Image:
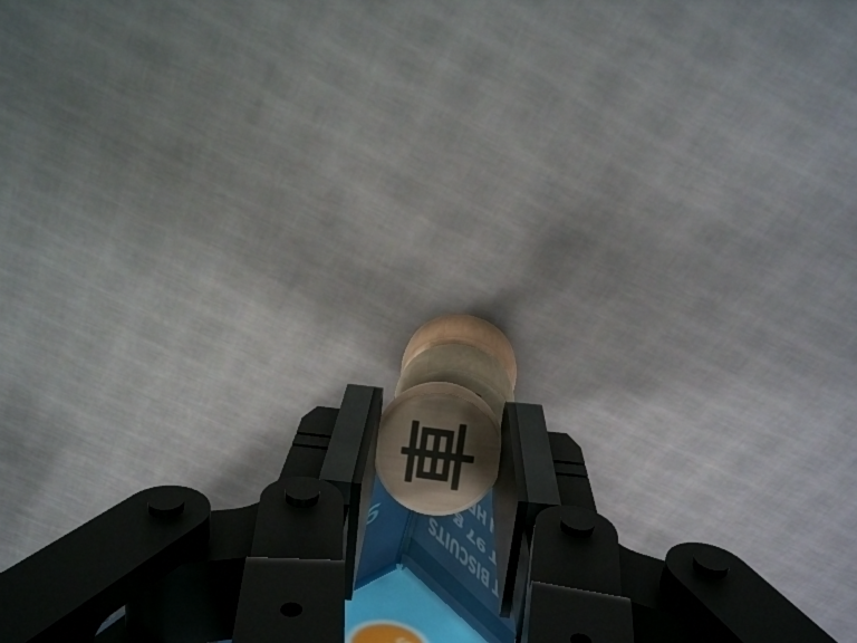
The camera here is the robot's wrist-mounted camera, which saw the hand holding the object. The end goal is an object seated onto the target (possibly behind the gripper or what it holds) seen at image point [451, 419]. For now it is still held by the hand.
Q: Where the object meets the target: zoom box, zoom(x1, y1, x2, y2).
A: zoom(290, 320, 520, 550)
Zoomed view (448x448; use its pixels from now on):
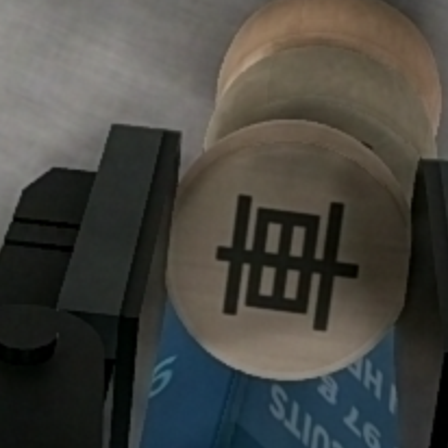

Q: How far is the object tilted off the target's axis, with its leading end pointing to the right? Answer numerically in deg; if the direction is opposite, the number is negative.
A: -2

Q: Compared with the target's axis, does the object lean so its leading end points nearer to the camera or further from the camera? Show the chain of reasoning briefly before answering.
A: If it were straight, the object would be seen about 41° from end-on
It's seen about 15° from end-on
Its tail end leans 41 - 15 = 26° nearer to the camera, so its leading end points further from the camera
Answer: Further

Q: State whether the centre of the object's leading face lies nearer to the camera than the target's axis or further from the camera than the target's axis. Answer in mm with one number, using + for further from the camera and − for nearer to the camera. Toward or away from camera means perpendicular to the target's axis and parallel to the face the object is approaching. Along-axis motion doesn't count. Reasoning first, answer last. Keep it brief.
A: Leading end at (288, 234), target at (315, 192)
Gap along the axis ≈ 7.7 mm
Pushed straight on, it lands at (296, 187)
Its miss has a component of 2.5 px nearer to the camera
Scale that way ≈ 7.33 px/mm
Offset = 2.5 / 7.33 = 0.3 mm
Answer: -0.3

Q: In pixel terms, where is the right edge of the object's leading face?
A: (407, 251)

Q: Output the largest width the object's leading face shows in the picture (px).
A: 239 px

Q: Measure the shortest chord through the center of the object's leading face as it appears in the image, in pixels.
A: 232 px

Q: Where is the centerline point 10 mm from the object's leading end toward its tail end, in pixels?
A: (287, 260)

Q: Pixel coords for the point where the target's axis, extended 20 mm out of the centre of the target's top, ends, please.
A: (297, 323)

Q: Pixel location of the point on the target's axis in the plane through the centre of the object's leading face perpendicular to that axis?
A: (308, 240)
